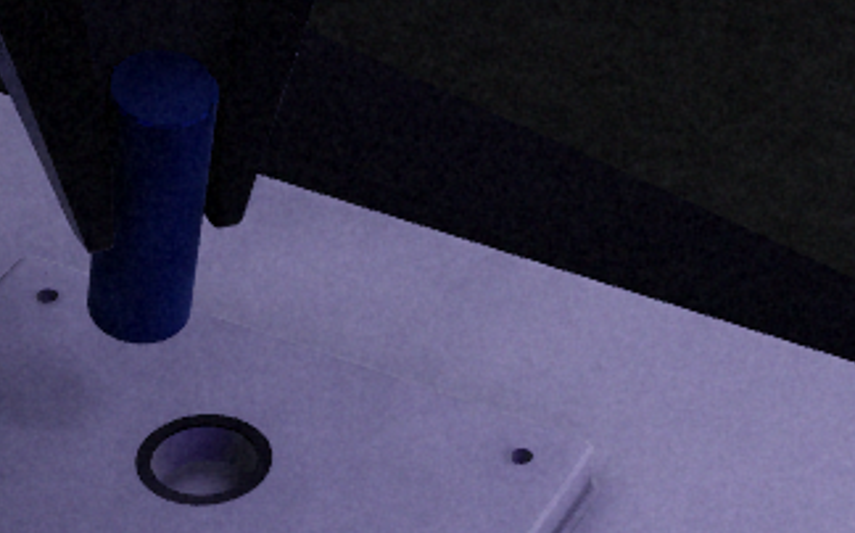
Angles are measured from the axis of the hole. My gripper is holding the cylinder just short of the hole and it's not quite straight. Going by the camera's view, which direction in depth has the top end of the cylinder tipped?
Toward the camera

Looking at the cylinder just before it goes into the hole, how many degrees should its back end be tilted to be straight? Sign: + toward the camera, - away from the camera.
-10.7°

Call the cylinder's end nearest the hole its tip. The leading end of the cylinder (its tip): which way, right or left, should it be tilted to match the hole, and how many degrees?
Right, 7.1°

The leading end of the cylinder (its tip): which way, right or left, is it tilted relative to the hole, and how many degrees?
Left, 7.1°

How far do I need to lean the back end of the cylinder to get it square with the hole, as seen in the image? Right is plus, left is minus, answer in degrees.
-7.1°

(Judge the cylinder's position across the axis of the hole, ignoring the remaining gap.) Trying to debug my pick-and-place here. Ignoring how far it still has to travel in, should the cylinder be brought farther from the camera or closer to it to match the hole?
Closer

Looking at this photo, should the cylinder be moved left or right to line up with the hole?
It should be moved right.

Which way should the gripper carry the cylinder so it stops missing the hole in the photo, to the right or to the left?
It should carry it to the right.
